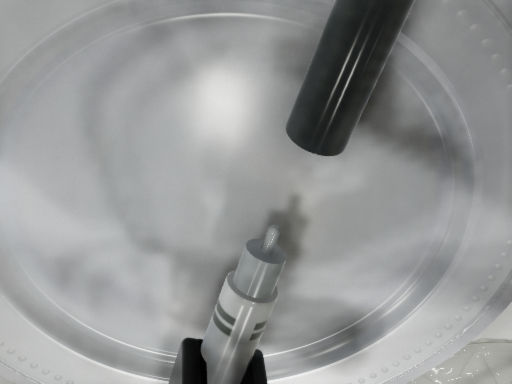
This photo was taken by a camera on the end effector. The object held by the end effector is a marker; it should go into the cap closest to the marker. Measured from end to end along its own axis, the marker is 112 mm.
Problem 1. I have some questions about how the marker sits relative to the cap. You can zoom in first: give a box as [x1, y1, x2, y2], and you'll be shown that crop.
[160, 70, 450, 360]
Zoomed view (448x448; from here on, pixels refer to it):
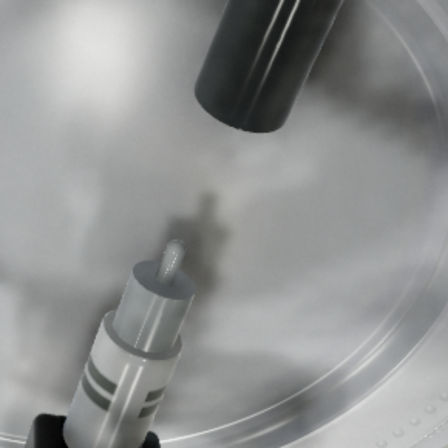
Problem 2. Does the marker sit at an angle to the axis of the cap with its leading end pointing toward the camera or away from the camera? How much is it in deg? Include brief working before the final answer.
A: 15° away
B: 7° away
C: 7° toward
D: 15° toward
Leading end at (179, 241)
30 mm back along its center line: (124, 380)
If it were straight, that would be at (131, 351)
The difference has a component of 32.4 px toward the camera
At about 4.26 px/mm, that's 32.4 / 4.26 = 7.6 mm
Its back end leans asin(7.6 / 30) = 15° that way, so its leading end points away from the camera
Answer: A
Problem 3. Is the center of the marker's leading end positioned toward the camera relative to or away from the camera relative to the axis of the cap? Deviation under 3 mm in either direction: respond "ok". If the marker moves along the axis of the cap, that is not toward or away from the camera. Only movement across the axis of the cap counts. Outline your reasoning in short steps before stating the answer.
Leading end at (179, 241), cap at (240, 101)
Gap along the axis ≈ 25.6 mm
Pushed straight in, it lands at (231, 120)
Its miss has a component of 20.5 px toward the camera
Scale that way ≈ 3.54 px/mm
Offset = 20.5 / 3.54 = 5.8 mm
Answer: toward
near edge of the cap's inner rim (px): (230, 125)
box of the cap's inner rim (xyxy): [195, 73, 285, 132]
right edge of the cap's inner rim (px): (284, 120)
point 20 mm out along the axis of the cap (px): (199, 197)
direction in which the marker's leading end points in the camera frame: [0.31, -0.86, -0.41]
